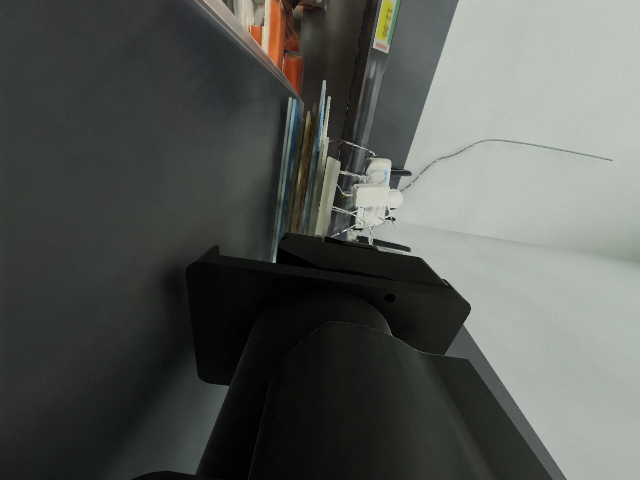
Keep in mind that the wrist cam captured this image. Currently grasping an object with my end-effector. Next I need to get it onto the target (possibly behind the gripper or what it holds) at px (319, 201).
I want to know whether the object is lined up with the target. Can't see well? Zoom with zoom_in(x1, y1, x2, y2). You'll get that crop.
zoom_in(160, 70, 490, 400)
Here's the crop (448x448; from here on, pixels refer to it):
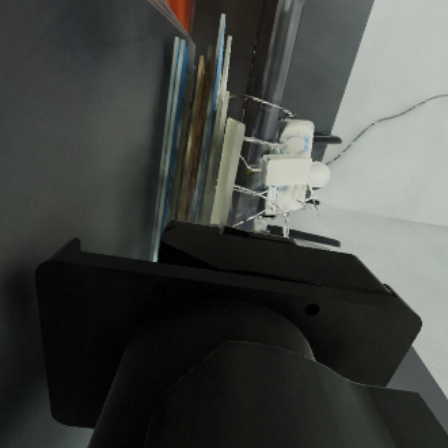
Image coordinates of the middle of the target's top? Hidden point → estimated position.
(216, 178)
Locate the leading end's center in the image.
(217, 197)
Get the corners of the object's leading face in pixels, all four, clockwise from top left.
(227, 117), (237, 122), (201, 329), (210, 224)
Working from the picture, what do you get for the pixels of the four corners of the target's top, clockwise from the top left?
(231, 90), (207, 244), (208, 226), (221, 140)
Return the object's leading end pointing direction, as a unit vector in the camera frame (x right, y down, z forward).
[-0.99, -0.15, -0.05]
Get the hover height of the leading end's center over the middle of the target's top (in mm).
3.8
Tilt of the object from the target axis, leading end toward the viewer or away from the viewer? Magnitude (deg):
1° toward
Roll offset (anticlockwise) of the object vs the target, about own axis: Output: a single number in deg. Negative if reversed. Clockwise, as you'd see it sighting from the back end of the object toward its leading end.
17
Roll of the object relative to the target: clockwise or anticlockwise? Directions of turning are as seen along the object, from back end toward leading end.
Anticlockwise
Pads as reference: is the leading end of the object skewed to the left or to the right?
Left
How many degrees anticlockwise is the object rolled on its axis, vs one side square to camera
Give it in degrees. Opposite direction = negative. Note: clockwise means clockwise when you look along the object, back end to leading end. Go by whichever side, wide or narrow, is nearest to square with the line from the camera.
16
